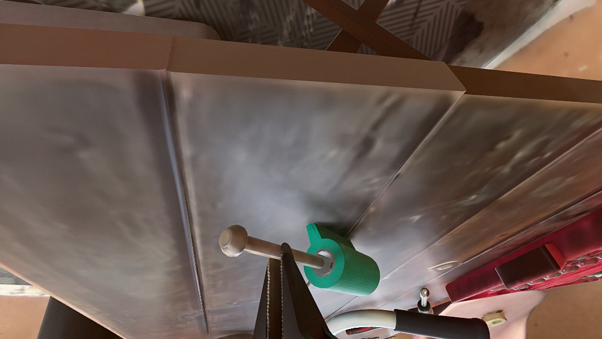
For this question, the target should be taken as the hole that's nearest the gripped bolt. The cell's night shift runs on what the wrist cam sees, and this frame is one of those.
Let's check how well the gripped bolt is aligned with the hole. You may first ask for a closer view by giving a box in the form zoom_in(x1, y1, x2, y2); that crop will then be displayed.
zoom_in(270, 220, 370, 320)
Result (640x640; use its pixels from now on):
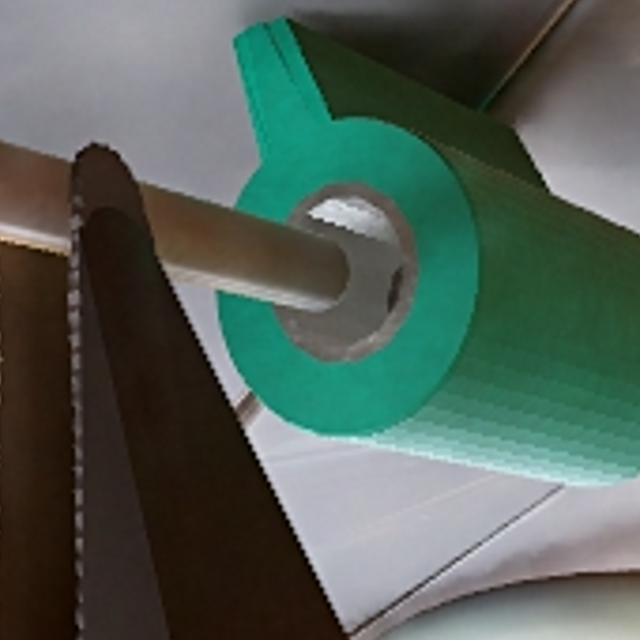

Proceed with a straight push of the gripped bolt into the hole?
Yes. It's lined up and straight, so guide it straight in.
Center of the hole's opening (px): (341, 270)
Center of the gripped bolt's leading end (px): (321, 273)
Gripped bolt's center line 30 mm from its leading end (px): (45, 201)
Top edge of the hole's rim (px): (360, 198)
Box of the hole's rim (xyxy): [281, 198, 403, 345]
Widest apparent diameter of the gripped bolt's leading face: 76 px
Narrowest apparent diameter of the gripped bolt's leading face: 62 px
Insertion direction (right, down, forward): [0.57, 0.40, 0.72]
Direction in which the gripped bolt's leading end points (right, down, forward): [0.56, 0.37, 0.74]
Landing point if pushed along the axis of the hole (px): (339, 279)
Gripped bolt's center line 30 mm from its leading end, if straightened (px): (43, 185)
